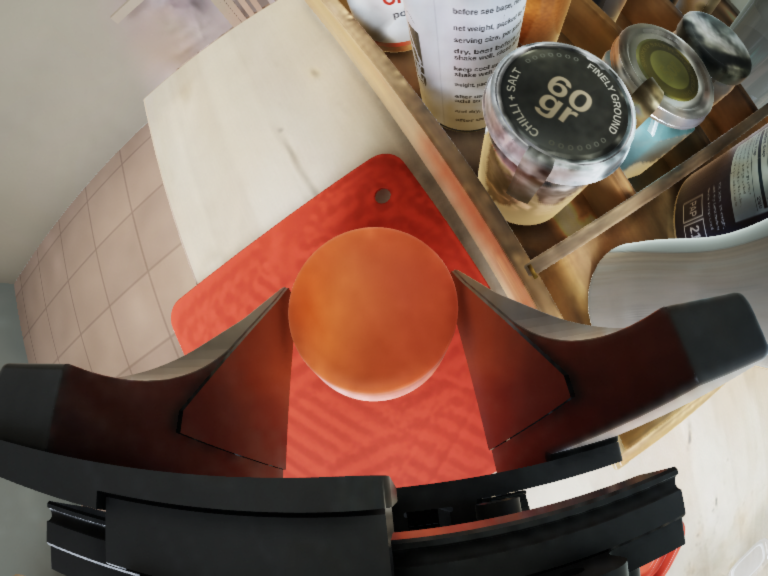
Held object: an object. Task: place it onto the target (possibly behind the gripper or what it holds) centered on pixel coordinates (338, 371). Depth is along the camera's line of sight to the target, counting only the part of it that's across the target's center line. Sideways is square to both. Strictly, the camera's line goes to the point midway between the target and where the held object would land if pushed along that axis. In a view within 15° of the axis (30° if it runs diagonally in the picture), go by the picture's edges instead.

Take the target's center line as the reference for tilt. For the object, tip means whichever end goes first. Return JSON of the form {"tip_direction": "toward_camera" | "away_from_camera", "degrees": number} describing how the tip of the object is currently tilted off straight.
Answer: {"tip_direction": "away_from_camera", "degrees": 11}
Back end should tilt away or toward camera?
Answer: away
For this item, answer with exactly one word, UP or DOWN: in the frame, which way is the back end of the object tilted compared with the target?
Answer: UP
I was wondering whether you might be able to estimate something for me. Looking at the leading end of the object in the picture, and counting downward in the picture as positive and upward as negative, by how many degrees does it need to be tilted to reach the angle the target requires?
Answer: -9°
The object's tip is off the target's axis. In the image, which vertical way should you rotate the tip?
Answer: Up
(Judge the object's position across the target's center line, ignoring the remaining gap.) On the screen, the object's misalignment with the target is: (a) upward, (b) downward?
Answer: (a) upward
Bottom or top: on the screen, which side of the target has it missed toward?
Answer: top
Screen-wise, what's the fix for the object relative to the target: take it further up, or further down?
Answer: Take it further down on the screen.
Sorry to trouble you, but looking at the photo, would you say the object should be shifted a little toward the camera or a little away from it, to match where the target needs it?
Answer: away
